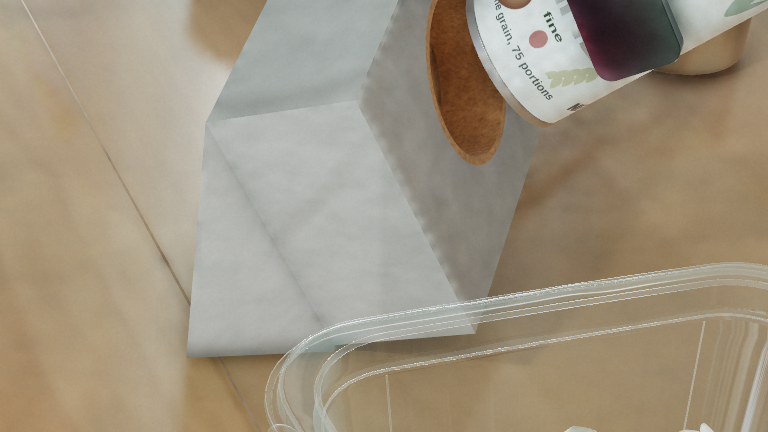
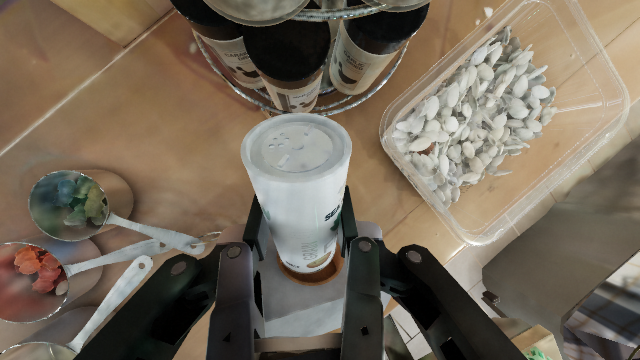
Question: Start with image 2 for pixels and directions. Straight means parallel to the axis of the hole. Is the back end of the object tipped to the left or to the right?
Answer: left
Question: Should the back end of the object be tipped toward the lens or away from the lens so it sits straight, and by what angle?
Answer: Away from the lens, 19°
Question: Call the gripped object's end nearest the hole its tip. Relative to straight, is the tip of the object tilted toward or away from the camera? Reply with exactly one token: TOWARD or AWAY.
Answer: AWAY
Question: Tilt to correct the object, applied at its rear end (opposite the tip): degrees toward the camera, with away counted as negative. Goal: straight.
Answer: -19°
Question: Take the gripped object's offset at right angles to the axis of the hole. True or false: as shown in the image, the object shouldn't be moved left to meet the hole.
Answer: True
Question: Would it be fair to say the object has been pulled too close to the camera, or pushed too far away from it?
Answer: pulled
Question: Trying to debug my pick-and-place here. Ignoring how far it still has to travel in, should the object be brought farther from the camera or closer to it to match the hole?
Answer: Farther
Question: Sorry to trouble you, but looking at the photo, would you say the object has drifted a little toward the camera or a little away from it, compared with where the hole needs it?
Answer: toward
